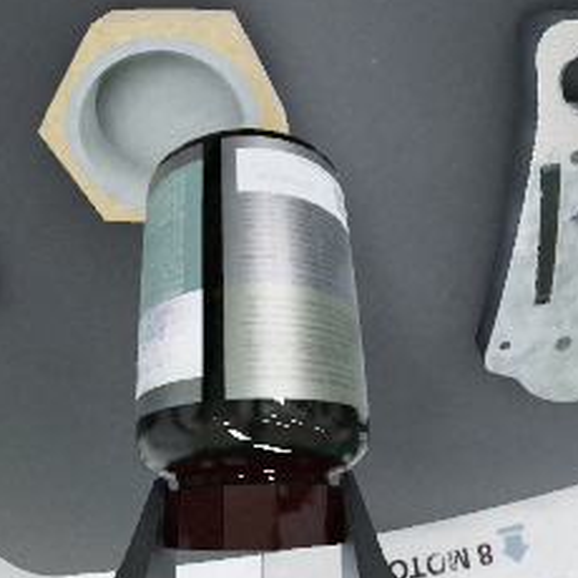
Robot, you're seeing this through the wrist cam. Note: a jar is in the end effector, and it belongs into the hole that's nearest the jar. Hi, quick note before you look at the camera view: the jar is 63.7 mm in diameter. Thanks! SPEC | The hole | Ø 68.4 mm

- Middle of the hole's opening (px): (160, 129)
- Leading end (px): (244, 186)
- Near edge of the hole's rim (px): (171, 50)
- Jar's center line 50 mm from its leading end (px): (249, 323)
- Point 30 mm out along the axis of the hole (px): (149, 159)

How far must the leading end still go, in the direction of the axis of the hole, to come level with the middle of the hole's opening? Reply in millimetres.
Can't tell exactly from this far: probably 32 to 55 mm. A closer look would settle it.
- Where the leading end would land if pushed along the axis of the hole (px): (243, 137)
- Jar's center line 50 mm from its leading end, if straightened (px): (244, 273)

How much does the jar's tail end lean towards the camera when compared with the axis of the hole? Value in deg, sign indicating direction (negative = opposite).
-25

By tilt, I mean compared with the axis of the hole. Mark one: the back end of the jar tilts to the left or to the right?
right

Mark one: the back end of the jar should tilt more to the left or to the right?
left

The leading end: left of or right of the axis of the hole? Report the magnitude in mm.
Right, 34 mm
